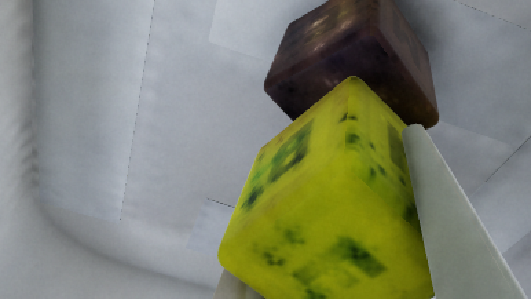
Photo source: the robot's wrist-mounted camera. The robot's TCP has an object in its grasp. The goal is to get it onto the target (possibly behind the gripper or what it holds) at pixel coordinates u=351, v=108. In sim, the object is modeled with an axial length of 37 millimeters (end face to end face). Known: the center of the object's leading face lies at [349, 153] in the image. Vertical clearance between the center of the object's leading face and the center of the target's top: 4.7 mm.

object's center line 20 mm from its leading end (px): [346, 207]
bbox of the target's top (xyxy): [259, 30, 441, 169]
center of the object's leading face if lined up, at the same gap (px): [350, 120]
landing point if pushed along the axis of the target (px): [350, 140]
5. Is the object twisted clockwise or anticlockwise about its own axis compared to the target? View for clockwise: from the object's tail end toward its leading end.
anticlockwise
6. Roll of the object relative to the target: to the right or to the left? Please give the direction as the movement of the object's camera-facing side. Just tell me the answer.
left
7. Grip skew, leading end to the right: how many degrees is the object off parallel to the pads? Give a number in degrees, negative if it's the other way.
0.0
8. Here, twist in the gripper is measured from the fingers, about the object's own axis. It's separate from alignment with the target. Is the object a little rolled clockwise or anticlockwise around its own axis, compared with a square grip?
anticlockwise
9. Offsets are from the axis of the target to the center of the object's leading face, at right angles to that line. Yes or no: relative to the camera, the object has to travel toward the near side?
Yes
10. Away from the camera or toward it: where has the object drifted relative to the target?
Away from it
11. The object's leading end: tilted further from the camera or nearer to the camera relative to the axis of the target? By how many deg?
further, 10.9 degrees
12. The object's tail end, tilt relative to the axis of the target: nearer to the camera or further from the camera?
nearer
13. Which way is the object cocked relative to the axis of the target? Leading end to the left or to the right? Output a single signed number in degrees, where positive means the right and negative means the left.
-1.1
